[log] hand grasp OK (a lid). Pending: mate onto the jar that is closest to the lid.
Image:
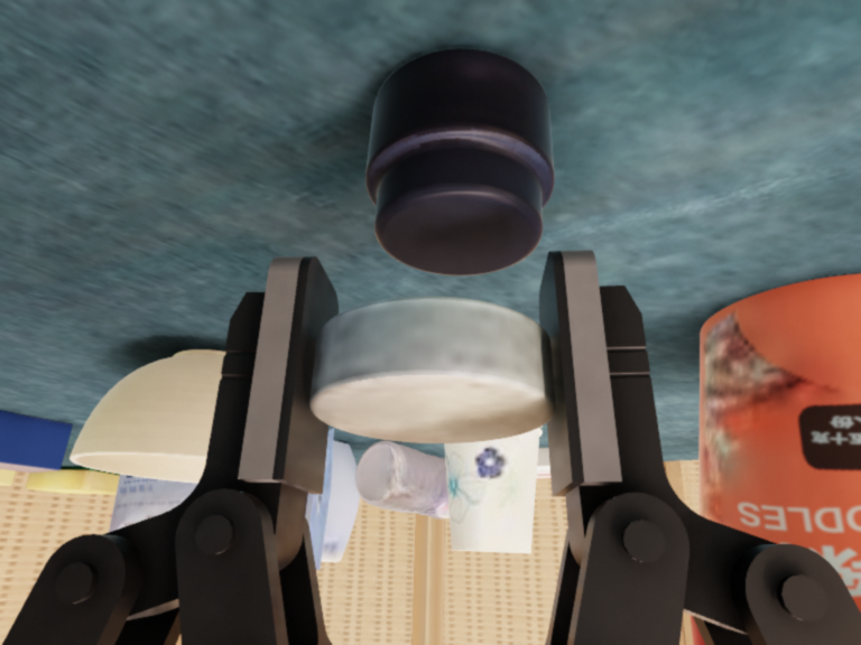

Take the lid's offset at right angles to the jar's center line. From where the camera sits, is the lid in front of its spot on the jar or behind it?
in front
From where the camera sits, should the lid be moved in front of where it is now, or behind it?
behind
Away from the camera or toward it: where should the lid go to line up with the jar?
Away from it
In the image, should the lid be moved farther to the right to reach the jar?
Yes
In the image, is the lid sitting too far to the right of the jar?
No
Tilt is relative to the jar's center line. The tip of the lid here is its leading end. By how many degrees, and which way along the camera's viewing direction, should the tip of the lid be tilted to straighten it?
3° toward the camera
